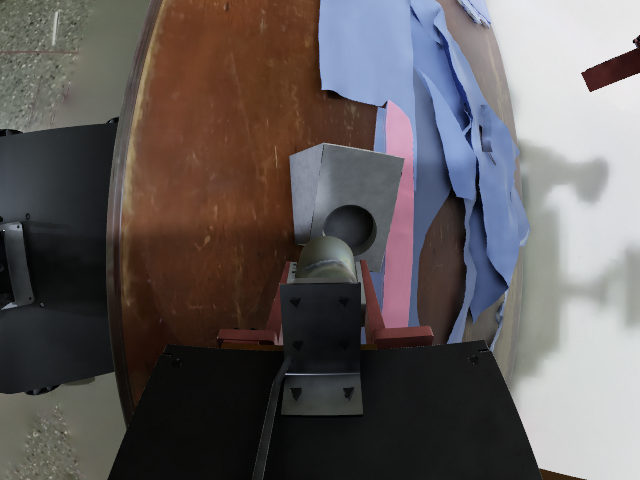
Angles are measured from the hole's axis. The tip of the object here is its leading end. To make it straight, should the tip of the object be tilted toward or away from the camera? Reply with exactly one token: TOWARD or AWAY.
AWAY
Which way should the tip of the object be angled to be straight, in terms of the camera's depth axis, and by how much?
Away from the camera, 3°
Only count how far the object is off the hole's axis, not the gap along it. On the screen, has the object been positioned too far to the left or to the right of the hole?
It has been positioned too far to the left.
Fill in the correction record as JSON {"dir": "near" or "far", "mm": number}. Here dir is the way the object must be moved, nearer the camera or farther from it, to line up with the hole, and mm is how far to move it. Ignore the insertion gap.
{"dir": "near", "mm": 17}
